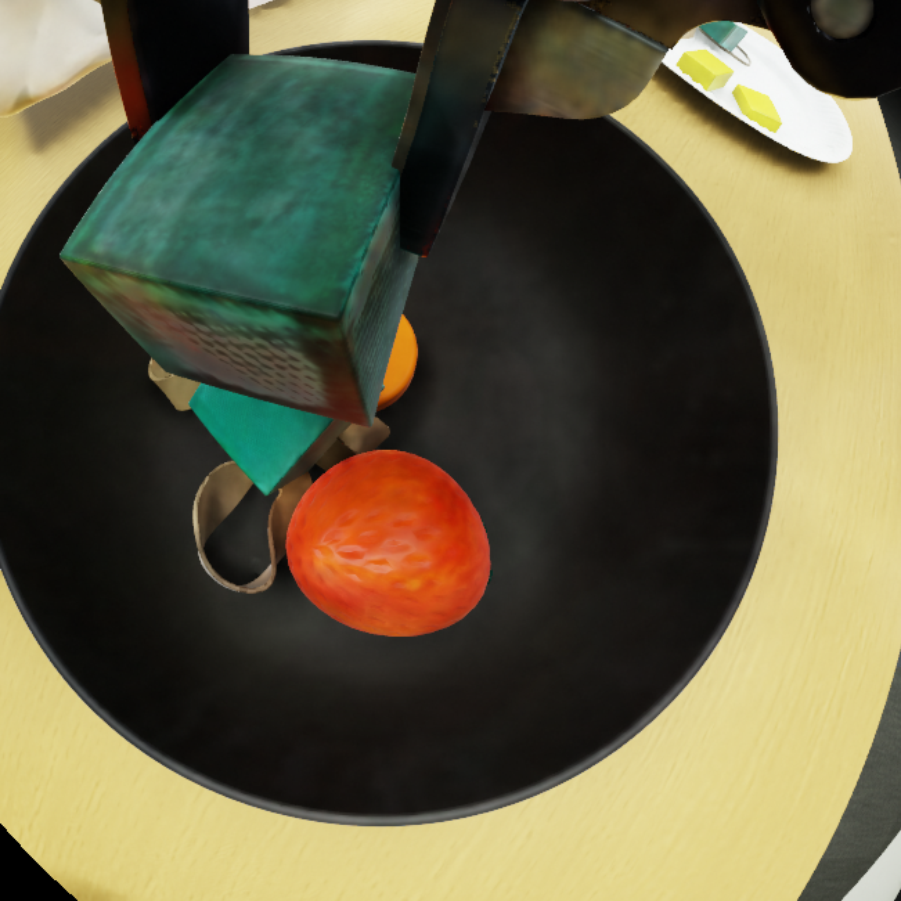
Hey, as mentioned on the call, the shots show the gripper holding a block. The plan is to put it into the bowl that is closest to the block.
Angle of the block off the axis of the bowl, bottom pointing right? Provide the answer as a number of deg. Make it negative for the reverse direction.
2

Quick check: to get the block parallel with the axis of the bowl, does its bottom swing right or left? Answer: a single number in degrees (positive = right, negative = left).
-2

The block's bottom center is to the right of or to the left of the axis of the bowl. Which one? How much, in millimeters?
12.4 mm left

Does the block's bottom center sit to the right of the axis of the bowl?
No

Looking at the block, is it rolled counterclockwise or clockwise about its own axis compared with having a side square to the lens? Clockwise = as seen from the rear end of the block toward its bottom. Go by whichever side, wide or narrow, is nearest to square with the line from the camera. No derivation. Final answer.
Clockwise

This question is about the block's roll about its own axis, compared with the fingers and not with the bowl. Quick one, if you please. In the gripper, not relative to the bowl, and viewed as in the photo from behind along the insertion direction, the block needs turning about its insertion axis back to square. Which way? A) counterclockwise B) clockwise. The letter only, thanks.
B

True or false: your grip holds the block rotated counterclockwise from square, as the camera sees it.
True

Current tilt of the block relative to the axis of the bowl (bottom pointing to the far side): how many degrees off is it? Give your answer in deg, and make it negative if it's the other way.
-3

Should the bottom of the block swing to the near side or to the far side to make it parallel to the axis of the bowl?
Far side

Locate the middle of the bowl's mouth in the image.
(374, 299)

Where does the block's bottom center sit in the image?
(299, 289)

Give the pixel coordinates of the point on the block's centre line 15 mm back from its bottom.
(281, 228)

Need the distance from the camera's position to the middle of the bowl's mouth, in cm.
8.3 cm

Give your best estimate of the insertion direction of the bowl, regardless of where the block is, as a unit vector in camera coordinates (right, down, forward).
[-0.29, 0.37, 0.88]

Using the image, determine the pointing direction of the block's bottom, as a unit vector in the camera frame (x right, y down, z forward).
[-0.24, 0.41, 0.88]

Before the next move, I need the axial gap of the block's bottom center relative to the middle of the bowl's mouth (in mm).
4.9

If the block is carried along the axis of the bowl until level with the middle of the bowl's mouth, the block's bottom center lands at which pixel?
(302, 304)

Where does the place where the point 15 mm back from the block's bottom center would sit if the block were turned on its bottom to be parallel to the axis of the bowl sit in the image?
(285, 231)

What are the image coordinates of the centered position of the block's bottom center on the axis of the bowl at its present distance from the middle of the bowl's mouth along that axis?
(374, 284)
